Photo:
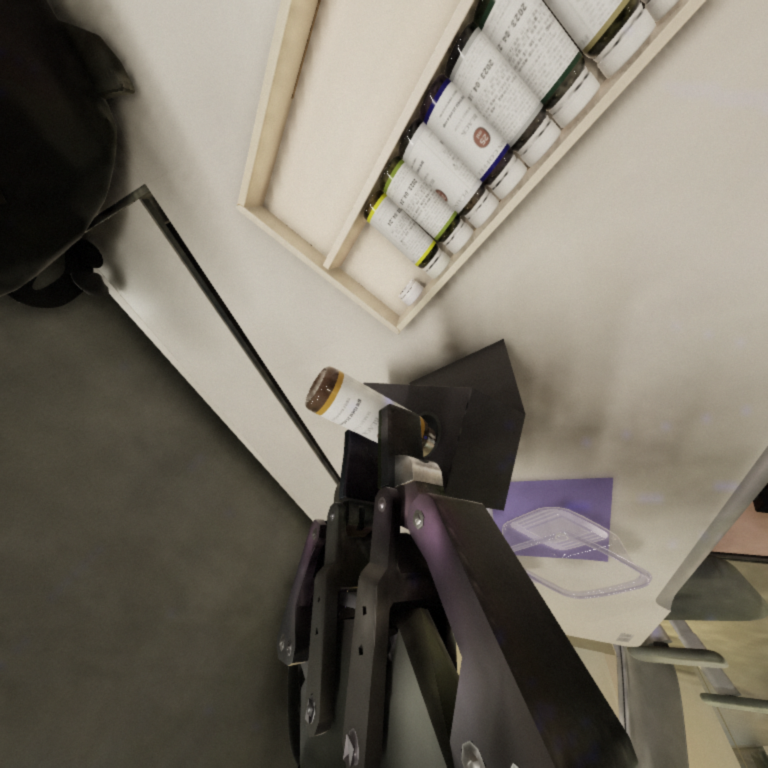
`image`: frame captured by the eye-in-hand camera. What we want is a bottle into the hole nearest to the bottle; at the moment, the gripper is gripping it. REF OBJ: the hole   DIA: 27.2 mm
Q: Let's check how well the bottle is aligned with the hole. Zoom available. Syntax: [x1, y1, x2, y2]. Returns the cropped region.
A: [300, 320, 570, 590]
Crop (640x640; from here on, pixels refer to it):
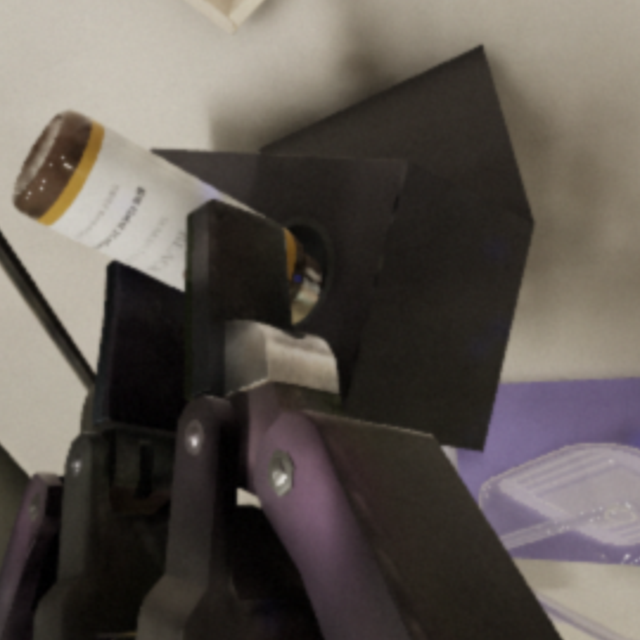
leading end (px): (295, 289)
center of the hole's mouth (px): (292, 270)
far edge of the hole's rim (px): (263, 262)
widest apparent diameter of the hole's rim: 97 px
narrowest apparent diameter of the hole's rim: 64 px
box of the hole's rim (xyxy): [260, 224, 327, 319]
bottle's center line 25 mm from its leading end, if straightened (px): (215, 265)
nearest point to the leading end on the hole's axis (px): (260, 260)
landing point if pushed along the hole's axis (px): (329, 300)

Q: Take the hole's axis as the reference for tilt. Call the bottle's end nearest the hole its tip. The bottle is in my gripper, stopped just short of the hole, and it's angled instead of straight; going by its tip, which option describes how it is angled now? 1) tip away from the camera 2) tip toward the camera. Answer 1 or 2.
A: 2

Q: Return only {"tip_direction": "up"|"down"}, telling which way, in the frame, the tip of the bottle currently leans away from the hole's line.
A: {"tip_direction": "down"}

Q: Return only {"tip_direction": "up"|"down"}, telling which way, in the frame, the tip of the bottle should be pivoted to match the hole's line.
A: {"tip_direction": "up"}

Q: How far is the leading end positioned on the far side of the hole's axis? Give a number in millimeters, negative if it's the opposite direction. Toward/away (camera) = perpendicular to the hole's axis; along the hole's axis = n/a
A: -16.8
